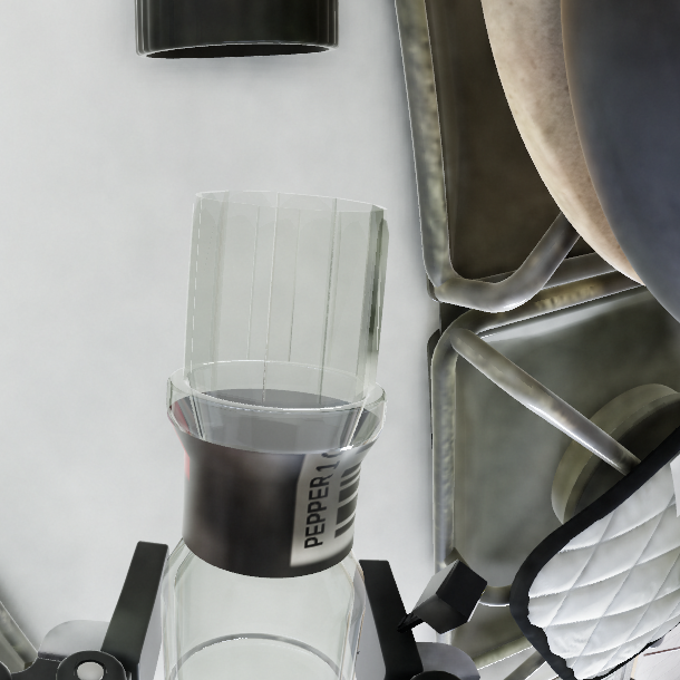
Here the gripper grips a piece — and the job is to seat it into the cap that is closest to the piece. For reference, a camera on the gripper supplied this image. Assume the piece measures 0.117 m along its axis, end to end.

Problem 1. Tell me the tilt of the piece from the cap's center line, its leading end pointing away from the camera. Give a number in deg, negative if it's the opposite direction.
15
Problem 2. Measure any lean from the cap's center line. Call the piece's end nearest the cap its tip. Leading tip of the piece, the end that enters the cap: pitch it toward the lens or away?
Toward the lens
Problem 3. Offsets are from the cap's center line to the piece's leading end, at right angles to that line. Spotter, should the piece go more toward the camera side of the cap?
No
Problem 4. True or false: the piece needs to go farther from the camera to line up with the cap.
True
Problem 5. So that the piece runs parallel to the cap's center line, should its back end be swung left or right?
right
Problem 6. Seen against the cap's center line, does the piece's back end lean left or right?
left
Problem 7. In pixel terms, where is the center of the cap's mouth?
[237, 51]
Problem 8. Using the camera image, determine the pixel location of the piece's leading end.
[291, 201]
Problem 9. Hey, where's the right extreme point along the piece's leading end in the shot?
[386, 209]
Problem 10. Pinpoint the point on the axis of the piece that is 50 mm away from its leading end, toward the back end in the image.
[272, 453]
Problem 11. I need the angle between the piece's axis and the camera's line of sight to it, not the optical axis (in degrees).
86°
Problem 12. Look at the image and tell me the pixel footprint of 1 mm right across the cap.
4.7
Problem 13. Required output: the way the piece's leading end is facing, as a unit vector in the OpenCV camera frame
[0.08, -0.99, -0.12]
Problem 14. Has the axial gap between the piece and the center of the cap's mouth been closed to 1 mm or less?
no
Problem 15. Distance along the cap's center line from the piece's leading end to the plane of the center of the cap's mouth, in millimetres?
29.9 mm
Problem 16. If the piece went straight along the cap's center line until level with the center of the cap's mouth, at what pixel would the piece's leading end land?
[288, 42]
